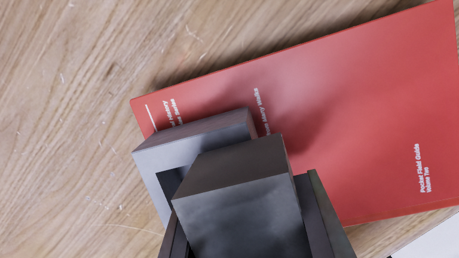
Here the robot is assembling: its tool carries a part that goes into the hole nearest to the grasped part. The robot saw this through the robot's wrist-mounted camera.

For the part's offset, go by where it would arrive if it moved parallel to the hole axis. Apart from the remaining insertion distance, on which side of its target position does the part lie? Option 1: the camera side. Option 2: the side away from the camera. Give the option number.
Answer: 1

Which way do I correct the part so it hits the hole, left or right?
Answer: left
